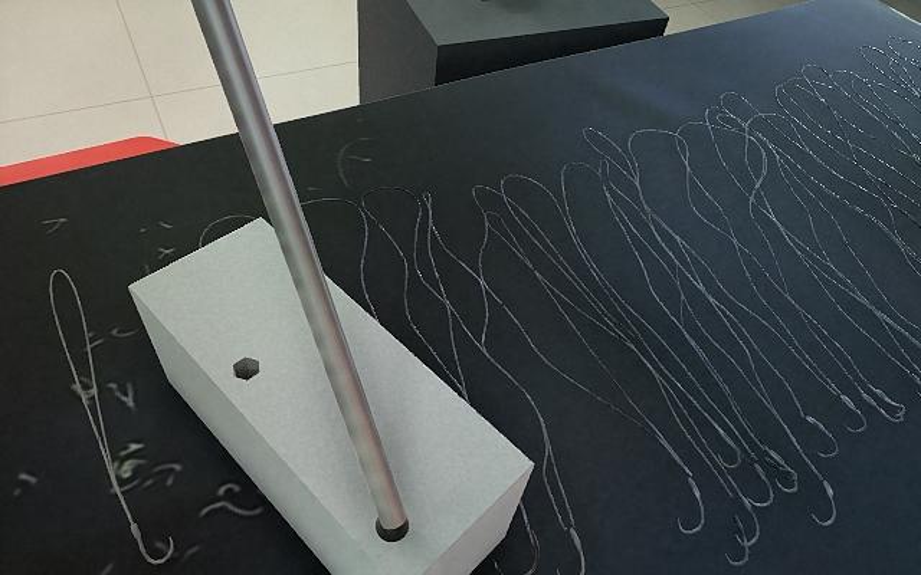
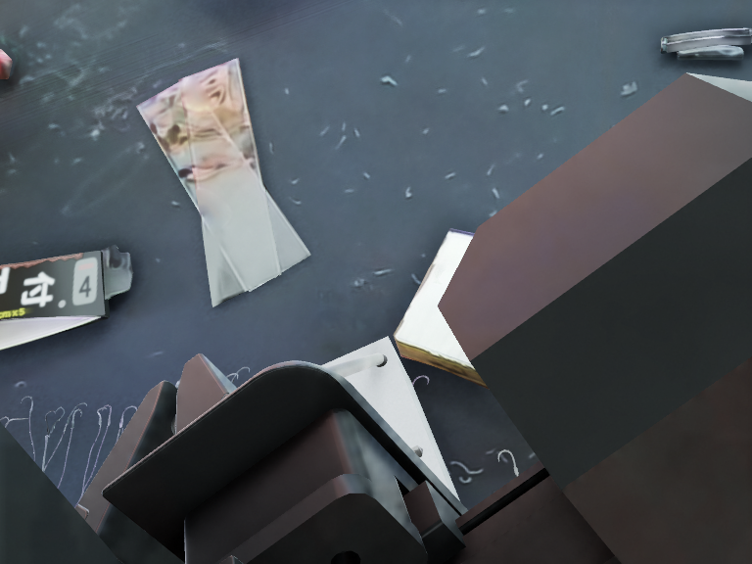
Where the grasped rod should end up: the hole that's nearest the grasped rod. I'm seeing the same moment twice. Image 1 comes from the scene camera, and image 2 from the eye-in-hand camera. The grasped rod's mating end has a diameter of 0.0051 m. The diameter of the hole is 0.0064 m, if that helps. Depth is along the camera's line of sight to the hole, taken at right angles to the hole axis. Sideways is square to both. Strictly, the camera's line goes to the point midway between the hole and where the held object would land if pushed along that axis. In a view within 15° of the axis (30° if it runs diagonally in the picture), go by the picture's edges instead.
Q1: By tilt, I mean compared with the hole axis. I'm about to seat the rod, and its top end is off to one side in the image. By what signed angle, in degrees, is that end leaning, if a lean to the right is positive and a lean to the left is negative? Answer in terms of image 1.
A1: -19°
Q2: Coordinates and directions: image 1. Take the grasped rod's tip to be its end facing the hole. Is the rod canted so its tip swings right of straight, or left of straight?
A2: Right
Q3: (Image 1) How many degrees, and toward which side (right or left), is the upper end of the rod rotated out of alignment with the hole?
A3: 19° to the left
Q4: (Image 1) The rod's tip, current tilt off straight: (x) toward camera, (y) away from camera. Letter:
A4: x
